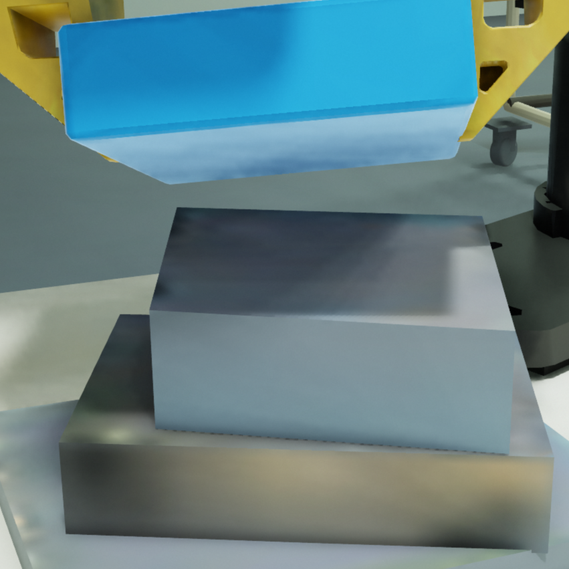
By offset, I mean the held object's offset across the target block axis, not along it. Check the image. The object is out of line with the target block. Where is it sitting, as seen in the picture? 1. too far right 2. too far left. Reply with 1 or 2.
2

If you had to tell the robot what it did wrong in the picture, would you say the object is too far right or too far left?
I'd say it's too far left.

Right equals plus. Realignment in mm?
6.7 mm

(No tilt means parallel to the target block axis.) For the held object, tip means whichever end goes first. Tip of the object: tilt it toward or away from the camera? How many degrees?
Away, 20°

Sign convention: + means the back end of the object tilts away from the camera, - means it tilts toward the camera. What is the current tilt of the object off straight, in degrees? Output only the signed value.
+20

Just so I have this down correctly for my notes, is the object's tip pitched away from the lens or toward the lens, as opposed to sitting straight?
Toward

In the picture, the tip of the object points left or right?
right
